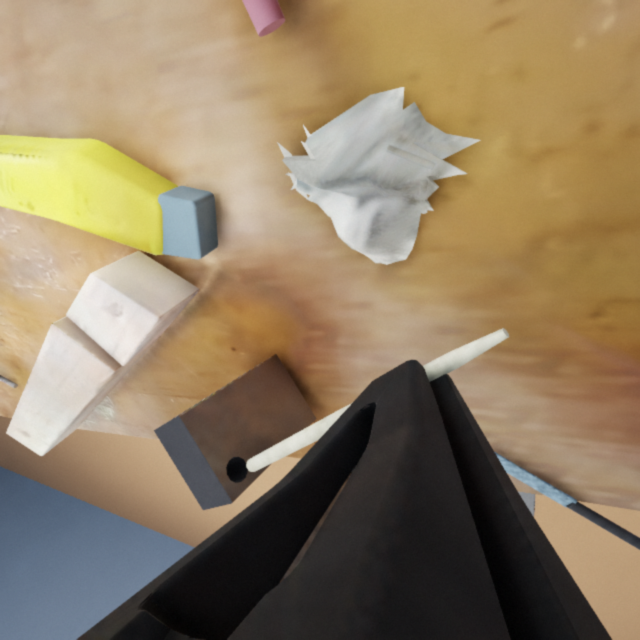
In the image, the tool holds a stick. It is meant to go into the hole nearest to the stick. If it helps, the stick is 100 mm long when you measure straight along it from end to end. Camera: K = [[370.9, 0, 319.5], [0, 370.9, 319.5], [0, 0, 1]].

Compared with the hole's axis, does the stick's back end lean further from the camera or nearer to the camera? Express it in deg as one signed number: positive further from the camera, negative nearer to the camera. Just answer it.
-3
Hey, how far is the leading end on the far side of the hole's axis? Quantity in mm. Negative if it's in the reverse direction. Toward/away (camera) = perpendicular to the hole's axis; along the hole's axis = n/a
0.3
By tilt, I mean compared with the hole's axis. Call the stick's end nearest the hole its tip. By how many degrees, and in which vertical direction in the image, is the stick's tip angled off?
5° down
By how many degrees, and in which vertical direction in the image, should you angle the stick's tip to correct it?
5° up
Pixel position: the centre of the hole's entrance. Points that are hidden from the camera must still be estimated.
(237, 469)
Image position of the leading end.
(252, 465)
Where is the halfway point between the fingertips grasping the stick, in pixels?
(409, 378)
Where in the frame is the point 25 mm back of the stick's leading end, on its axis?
(290, 444)
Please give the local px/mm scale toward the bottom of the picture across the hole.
2.8
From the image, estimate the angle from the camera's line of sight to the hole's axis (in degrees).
33
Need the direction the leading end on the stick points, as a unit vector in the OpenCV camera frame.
[-0.61, 0.50, 0.62]
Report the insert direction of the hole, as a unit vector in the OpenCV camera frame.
[-0.67, 0.42, 0.61]
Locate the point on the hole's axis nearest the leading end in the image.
(251, 464)
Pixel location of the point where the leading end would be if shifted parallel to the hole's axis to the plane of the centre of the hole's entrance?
(238, 469)
